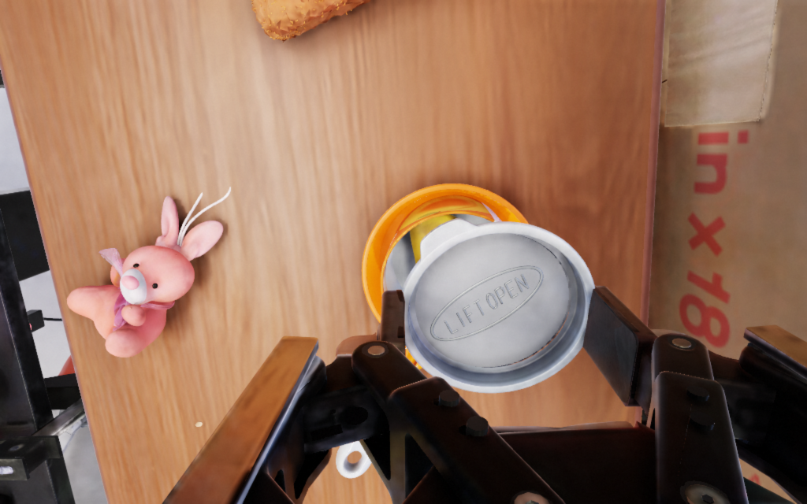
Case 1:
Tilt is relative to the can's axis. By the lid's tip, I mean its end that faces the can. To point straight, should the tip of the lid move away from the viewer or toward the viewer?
away
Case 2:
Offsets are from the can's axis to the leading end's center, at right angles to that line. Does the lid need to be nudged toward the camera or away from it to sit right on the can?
Away from it
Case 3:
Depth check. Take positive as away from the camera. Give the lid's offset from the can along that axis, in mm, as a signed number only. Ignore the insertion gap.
-1.3
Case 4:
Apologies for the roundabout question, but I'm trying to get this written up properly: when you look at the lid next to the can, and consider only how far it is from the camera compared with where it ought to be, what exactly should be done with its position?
Move it farther from the camera
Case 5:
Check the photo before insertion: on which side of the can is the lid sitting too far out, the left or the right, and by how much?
The right, 11.9 mm
